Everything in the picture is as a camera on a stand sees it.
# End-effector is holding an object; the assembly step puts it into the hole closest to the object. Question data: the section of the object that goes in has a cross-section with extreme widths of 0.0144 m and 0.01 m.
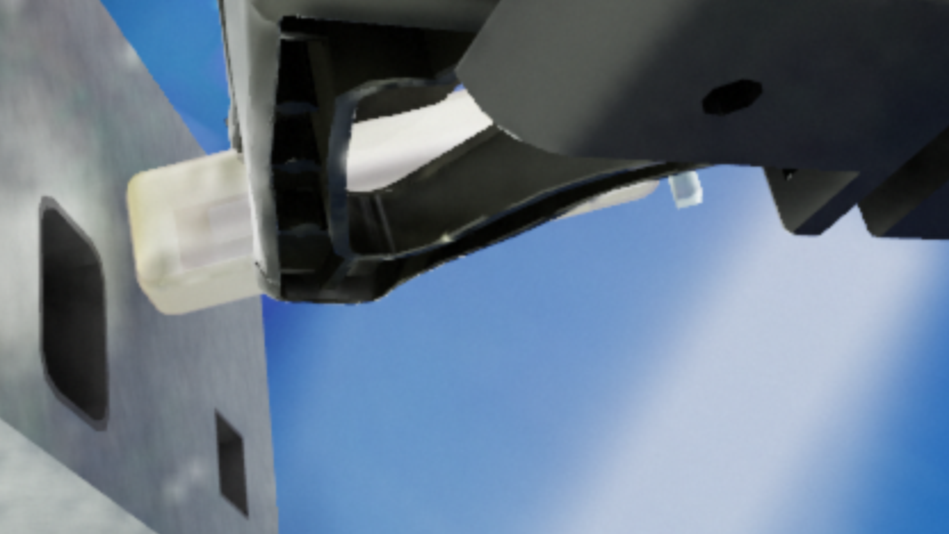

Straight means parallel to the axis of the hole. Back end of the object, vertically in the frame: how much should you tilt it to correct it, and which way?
3°, down
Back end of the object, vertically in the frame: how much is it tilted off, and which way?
3°, up
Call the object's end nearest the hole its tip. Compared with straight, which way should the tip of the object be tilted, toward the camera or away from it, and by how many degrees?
Away from the camera, 5°
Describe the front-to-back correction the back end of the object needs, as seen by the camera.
Leaning toward the camera
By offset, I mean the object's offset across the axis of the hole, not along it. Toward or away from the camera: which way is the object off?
Away from the camera
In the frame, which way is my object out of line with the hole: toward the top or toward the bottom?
top
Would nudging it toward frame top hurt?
Yes
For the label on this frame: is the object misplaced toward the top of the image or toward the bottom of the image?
Top
